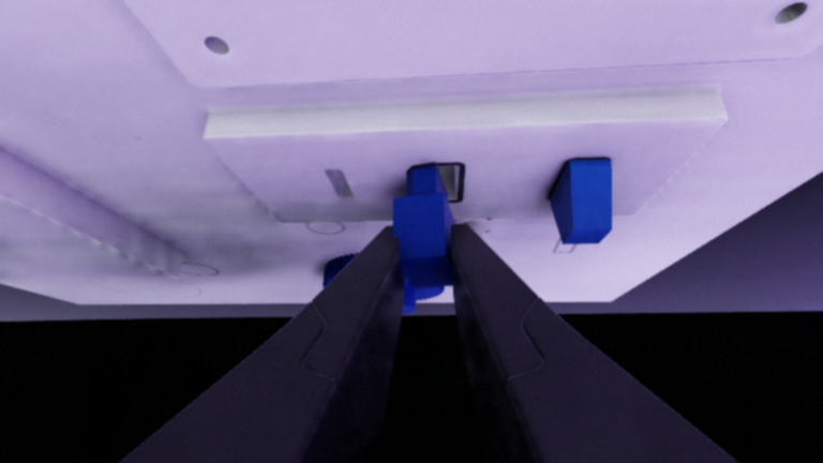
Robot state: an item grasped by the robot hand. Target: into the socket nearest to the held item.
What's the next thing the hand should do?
Swing the item's back end 3° away from the camera, pivoting on its leading end. Shift the item 2.9 mm right and 3.1 mm away from the camera. Then guide it straight in.
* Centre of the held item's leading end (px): [427, 181]
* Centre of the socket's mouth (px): [438, 184]
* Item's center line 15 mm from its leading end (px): [428, 232]
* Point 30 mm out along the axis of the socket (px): [439, 291]
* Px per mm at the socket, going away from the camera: 1.8
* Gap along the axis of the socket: 0.7 mm
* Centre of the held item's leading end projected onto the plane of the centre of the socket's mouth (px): [427, 179]
